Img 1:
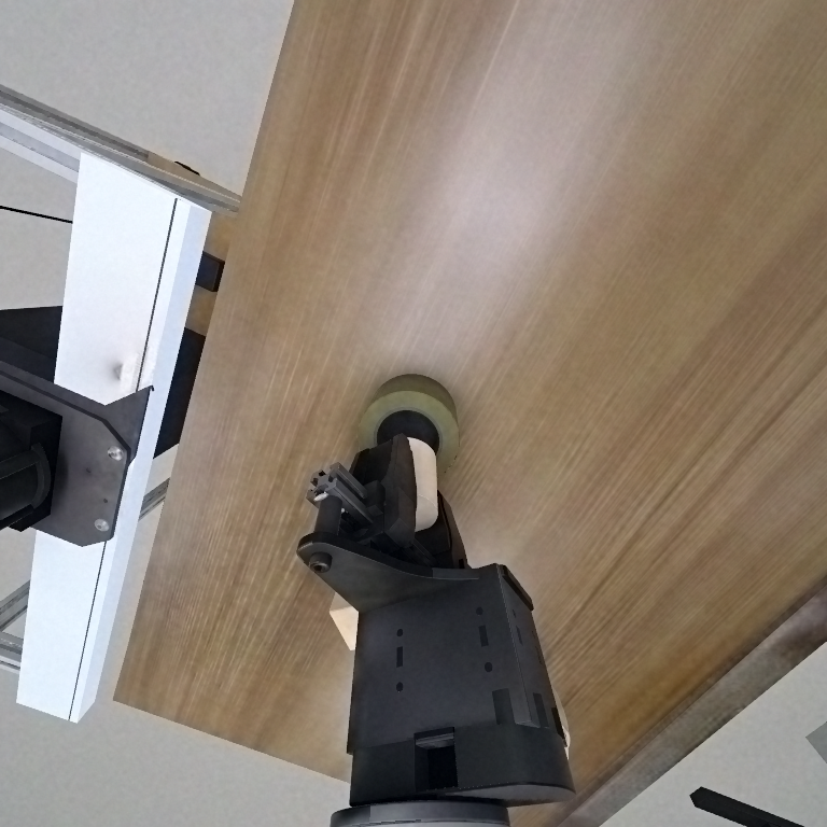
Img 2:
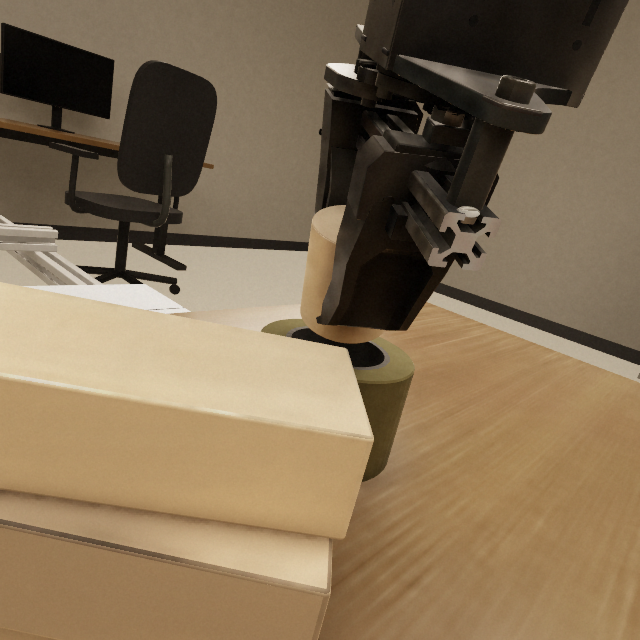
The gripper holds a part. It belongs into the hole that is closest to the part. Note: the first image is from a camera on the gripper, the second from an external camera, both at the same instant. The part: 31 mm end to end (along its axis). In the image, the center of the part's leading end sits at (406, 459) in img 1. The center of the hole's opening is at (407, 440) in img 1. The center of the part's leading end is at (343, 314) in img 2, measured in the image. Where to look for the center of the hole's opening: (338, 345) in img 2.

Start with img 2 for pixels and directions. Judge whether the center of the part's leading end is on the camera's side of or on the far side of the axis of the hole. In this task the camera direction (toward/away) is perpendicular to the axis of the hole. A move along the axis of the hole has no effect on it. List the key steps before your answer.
Img 2: leading end at (343, 314), hole at (338, 345)
Img 1: leading end at (406, 459), hole at (407, 440)
Let g be the gap along the axis, d the offset away from img 2's camera, and s the offset to the right in img 2
s ≈ -0.5 mm
In img 2 it looks 10.0 mm out along the axis: 0.95 g + 0.33 d = 10.0
In img 1 it looks 8.6 mm out along the axis: 0.42 g - 0.85 d - 0.33 s = 8.6
Solving: g = 11.9 mm, d = -4.0 mm
=> Camera's side
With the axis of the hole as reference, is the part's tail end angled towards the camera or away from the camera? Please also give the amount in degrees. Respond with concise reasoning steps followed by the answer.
If it were straight, the part would be seen about 75° from end-on
It's seen about 55° from end-on
Its tail end leans 75 - 55 = 20° towards the camera, so its leading end points away from the camera
=> 20° towards
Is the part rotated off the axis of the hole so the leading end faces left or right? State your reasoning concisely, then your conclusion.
Leading end at (343, 314)
10 mm back along its center line: (349, 288)
If it were straight, that would be at (351, 284)
The difference has a component of 1.1 px left
At about 3.25 px/mm, that's 1.1 / 3.25 = 0.3 mm
Its tail end leans asin(0.3 / 10) = 2° that way, so its leading end points right
=> Right
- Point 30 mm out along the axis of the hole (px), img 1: (402, 469)
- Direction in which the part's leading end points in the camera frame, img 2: [-0.13, 0.80, 0.59]
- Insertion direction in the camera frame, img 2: [-0.21, 0.93, 0.28]
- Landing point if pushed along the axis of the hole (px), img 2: (335, 349)
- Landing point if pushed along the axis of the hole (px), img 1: (408, 448)
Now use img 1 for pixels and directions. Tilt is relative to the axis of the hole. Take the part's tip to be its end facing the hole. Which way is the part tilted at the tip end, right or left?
Left
